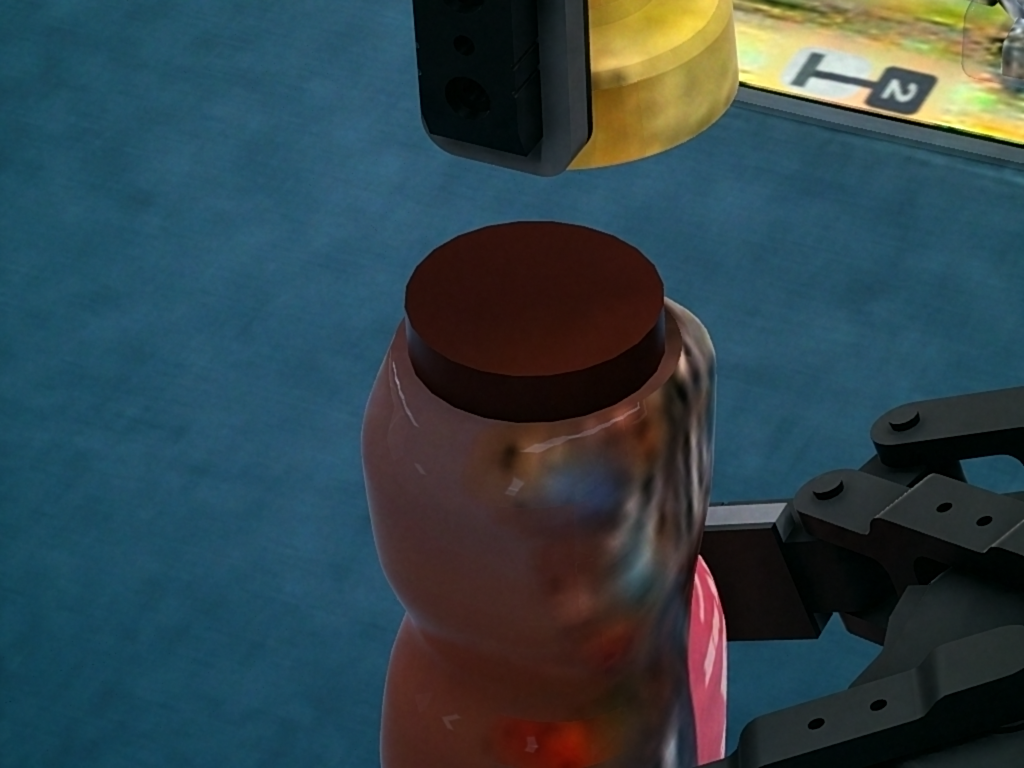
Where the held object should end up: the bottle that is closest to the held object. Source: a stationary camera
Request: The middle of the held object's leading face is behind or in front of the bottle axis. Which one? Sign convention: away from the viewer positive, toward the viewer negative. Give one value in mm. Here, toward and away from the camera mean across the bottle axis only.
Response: 10.3

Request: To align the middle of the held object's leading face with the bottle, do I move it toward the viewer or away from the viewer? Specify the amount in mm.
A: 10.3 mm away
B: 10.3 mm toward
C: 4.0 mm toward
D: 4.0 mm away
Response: B

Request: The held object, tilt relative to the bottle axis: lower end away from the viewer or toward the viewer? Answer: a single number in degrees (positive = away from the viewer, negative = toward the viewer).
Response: -3
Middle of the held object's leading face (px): x=587, y=93
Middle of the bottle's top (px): x=533, y=294
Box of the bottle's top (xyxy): [404, 218, 663, 376]
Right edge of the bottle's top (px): x=664, y=290
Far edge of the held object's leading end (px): x=584, y=17
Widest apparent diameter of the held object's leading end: 302 px
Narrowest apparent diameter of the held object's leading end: 156 px
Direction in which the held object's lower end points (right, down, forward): [0.09, 0.81, 0.59]
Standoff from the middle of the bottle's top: 26.8 mm
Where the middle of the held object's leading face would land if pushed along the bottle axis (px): x=592, y=249
